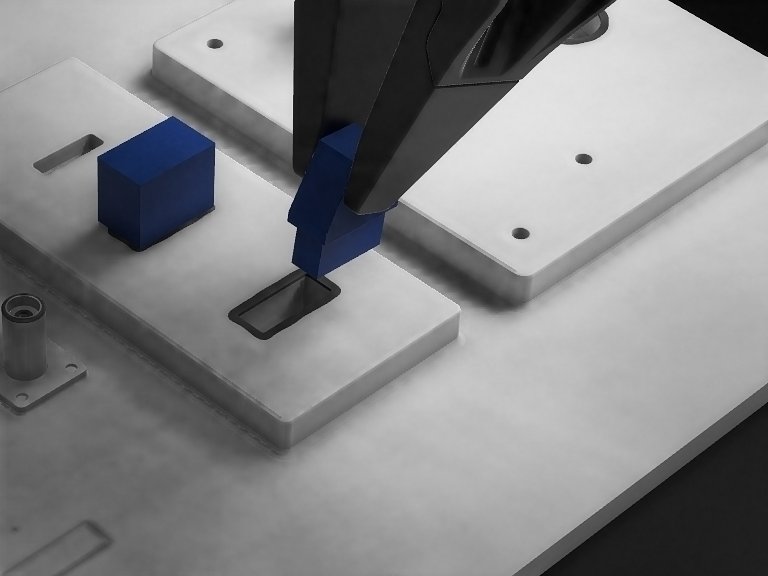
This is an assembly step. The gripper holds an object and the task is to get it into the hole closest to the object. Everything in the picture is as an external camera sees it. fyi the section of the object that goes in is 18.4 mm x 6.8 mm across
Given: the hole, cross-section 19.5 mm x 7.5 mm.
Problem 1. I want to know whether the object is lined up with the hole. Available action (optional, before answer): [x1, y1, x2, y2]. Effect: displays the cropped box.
[150, 120, 500, 470]
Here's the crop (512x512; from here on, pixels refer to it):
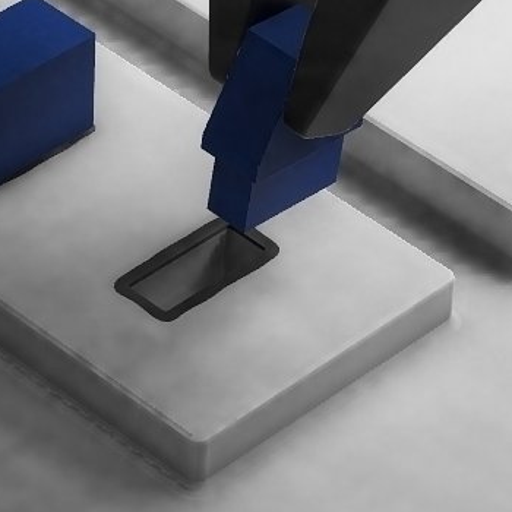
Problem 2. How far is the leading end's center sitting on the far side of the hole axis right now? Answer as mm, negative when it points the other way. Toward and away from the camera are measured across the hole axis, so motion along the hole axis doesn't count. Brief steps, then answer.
Leading end at x=271, y=195, hole at x=197, y=267
Gap along the axis ≈ 11.0 mm
Pushed straight in, it lands at x=267, y=258
Its miss has a component of 12.7 px away from the camera
Scale that way ≈ 4.78 px/mm
Offset = 12.7 / 4.78 = 2.7 mm
Answer: 2.7
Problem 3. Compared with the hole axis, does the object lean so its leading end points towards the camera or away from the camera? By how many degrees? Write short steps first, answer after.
If it were straight, the object would be seen about 51° from end-on
It's seen about 53° from end-on
Its top leans 53 - 51 = 2° away from the camera, so its leading end points towards the camera
Answer: towards, 2°
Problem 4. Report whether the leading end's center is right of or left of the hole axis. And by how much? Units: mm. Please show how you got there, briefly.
Leading end at x=271, y=195, hole at x=197, y=267
Gap along the axis ≈ 11.0 mm
Pushed straight in, it lands at x=267, y=258
Its miss has a component of 69.5 px right
Scale that way ≈ 7.44 px/mm
Offset = 69.5 / 7.44 = 9.3 mm
Answer: right, 9.3 mm
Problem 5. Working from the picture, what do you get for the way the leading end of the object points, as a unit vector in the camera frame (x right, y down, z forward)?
[-0.15, 0.78, 0.60]
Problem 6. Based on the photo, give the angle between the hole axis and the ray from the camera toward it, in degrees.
50°
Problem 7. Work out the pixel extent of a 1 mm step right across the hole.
7.5
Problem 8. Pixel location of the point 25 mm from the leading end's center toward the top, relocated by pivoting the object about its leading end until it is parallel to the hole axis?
x=281, y=44
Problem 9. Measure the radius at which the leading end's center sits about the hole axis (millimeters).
9.7 mm
